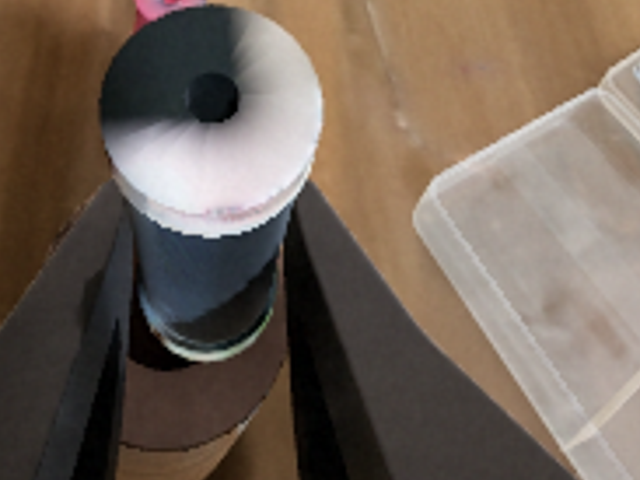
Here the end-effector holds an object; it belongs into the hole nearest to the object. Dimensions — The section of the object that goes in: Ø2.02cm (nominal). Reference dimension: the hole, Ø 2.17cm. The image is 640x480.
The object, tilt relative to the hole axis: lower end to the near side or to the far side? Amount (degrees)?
far side, 6°
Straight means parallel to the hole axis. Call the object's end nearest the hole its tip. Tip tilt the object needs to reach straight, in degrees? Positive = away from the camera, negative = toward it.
-6°
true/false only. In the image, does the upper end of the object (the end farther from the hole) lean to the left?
true
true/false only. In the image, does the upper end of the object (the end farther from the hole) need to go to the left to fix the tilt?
false
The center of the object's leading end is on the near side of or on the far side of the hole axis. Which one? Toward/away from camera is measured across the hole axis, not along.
near side
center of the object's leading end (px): [207, 282]
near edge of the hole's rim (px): [142, 366]
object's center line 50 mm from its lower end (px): [210, 149]
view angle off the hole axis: 18°
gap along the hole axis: 15.7 mm
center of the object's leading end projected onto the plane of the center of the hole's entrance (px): [195, 316]
